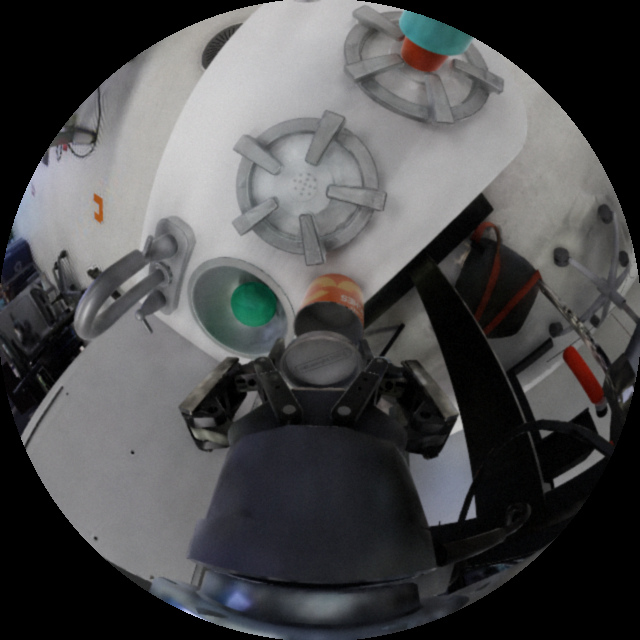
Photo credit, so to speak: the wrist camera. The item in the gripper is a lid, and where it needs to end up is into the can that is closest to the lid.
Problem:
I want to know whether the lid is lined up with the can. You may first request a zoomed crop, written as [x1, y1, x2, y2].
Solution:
[270, 290, 400, 420]
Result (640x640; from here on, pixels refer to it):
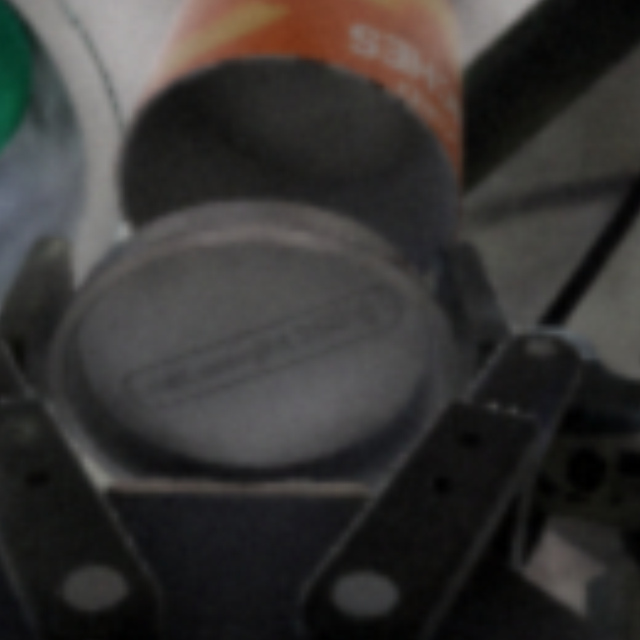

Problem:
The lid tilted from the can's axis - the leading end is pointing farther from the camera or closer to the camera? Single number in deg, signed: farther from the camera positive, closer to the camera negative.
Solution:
5

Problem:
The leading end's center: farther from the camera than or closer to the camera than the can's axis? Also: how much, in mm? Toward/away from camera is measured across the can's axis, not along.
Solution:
3.6 mm farther

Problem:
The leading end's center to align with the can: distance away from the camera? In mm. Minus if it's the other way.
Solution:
-3.6

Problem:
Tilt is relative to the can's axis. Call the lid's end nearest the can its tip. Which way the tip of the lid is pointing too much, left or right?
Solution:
It points too much to the left.

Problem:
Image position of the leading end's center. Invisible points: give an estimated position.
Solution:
x=253, y=349

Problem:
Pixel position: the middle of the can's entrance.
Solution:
x=285, y=202

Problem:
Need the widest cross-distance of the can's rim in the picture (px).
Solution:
334

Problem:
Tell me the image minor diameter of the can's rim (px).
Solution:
258

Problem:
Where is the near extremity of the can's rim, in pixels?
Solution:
x=315, y=62

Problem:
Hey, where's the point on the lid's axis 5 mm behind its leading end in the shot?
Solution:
x=253, y=370

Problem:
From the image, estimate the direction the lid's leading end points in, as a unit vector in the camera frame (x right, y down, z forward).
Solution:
[0.01, -0.55, 0.84]

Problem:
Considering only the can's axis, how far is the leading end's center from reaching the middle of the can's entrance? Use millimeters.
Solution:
33.6 mm

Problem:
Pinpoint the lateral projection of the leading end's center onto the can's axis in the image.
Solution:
x=257, y=334

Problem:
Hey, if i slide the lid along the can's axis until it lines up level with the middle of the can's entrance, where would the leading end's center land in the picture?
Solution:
x=282, y=217
